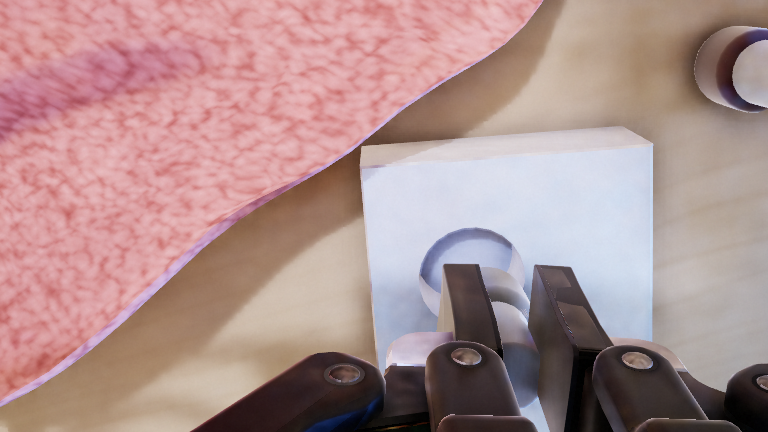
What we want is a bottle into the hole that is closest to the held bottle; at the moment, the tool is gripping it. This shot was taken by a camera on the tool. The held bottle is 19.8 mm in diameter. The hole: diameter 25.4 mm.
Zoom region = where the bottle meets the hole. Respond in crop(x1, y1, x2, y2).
crop(380, 190, 610, 420)
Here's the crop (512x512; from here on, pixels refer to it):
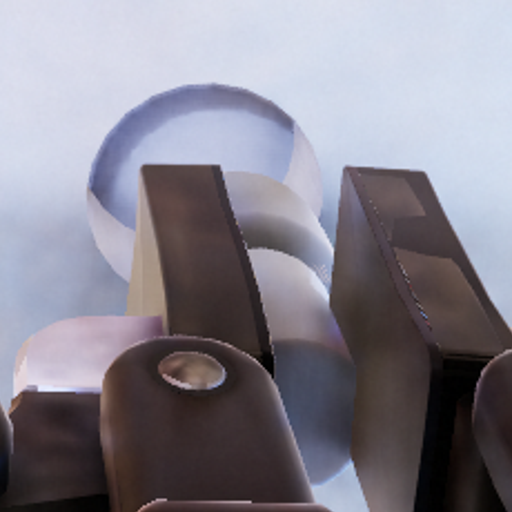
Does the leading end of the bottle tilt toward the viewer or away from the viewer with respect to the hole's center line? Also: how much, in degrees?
1° away
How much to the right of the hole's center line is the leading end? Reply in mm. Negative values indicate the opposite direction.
1
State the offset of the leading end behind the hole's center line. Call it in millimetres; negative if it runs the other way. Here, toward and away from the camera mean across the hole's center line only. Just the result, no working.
7
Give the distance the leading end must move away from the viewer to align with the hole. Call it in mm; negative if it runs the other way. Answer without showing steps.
-7
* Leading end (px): (231, 255)
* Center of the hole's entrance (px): (204, 196)
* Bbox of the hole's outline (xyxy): [86, 82, 322, 307]
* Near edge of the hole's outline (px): (168, 89)
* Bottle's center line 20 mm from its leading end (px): (256, 324)
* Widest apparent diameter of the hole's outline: 238 px
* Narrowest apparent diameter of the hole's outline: 222 px
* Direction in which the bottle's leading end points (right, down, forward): [-0.01, -0.23, 0.97]
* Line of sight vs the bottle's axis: 21°
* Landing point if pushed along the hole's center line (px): (228, 249)
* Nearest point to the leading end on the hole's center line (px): (206, 202)
